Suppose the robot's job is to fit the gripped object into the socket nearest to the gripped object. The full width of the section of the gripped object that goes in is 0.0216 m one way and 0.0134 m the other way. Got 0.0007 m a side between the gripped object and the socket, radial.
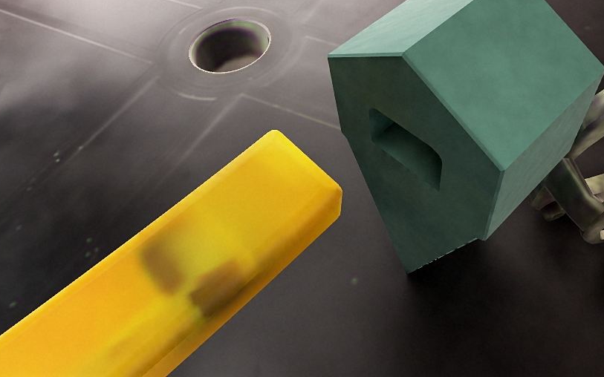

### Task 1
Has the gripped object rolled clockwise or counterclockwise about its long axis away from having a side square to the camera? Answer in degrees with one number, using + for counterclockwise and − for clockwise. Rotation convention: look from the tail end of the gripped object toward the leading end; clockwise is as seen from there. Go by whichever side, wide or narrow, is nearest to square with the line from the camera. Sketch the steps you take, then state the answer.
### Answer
Across its leading end, its midline runs from [281, 137] to [345, 201]
Square to the camera, that would run from [282, 130] to [342, 206]
So it's rolled about 22° counterclockwise
So: 22

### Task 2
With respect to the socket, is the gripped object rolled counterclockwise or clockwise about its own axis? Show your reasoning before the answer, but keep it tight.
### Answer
Across its leading end, its midline runs from [281, 137] to [345, 201]
Matched to the socket, that would run from [282, 142] to [344, 196]
So it's rolled about 12° clockwise
So: clockwise

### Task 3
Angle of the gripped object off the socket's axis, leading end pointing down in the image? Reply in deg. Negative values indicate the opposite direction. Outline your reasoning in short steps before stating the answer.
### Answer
Leading end at [312, 168]
50 mm back along its center line: [86, 345]
If it were straight, that would be at [88, 345]
The difference has a component of 1.7 px up in the image
At about 5.91 px/mm, that's 1.7 / 5.91 = 0.3 mm
Its tail end leans asin(0.3 / 50) = 0° that way
So: 0

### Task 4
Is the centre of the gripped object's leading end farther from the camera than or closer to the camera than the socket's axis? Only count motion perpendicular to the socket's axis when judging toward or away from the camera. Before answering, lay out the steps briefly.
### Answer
Leading end at [312, 168], socket at [403, 147]
Gap along the axis ≈ 22.6 mm
Pushed straight in, it lands at [387, 108]
Its miss has a component of 12.6 px closer to the camera
Scale that way ≈ 1.95 px/mm
Offset = 12.6 / 1.95 = 6.5 mm
So: closer
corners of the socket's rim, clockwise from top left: [367, 103], [442, 155], [439, 192], [371, 141]
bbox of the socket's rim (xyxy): [367, 103, 442, 192]
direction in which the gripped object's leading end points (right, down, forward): [0.73, -0.57, 0.37]
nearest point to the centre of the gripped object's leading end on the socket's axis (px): [333, 207]
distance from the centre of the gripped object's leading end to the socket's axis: 11.4 mm
